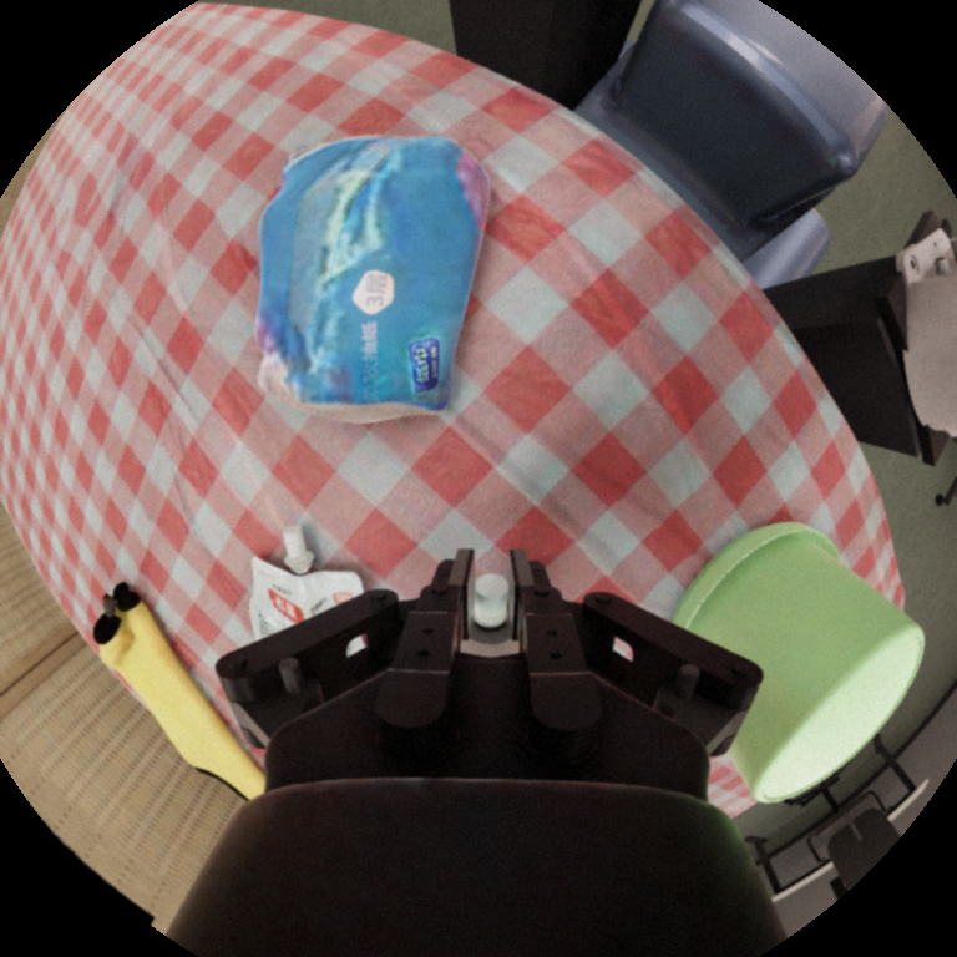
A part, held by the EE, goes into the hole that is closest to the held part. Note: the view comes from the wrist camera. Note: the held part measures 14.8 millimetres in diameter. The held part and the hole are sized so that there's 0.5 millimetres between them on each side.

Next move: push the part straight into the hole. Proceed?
No. Swing the part's tail end 2.0° left and 6.8° toward the camera, pivoting on its leading end. Move the part 0.6 mm toward the camera. Then slide it straight in.
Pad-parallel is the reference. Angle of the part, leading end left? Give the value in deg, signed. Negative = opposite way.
2.4
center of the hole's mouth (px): (490, 616)
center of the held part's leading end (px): (489, 613)
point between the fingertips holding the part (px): (491, 577)
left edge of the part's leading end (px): (472, 612)
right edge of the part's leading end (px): (506, 614)
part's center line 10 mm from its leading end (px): (490, 599)
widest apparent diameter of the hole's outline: 37 px
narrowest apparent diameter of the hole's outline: 31 px
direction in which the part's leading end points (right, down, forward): [-0.03, 0.84, 0.54]
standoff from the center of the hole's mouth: 1.0 mm
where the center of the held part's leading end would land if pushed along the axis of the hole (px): (489, 614)
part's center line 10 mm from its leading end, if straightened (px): (490, 601)
